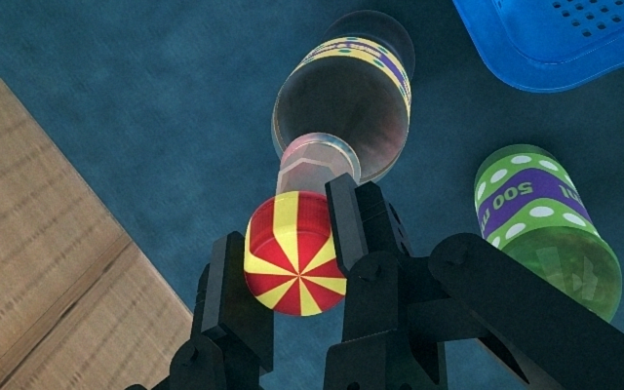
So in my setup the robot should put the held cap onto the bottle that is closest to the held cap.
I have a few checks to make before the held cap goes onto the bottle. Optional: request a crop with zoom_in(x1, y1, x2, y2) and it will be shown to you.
zoom_in(180, 90, 430, 340)
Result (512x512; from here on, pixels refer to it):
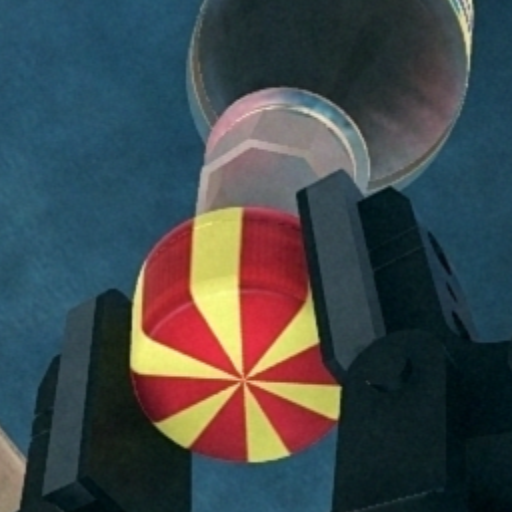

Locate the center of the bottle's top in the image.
(268, 210)

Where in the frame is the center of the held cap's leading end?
(247, 303)

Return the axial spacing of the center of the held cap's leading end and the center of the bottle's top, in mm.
35.1

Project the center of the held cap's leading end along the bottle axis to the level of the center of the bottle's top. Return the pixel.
(286, 202)

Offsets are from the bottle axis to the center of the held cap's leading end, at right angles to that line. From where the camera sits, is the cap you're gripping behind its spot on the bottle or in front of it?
In front

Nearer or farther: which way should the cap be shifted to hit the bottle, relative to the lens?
Farther

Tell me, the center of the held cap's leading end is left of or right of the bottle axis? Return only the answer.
right

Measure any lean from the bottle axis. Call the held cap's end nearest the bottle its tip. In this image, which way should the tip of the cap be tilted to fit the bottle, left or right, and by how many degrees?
Right, 10 degrees
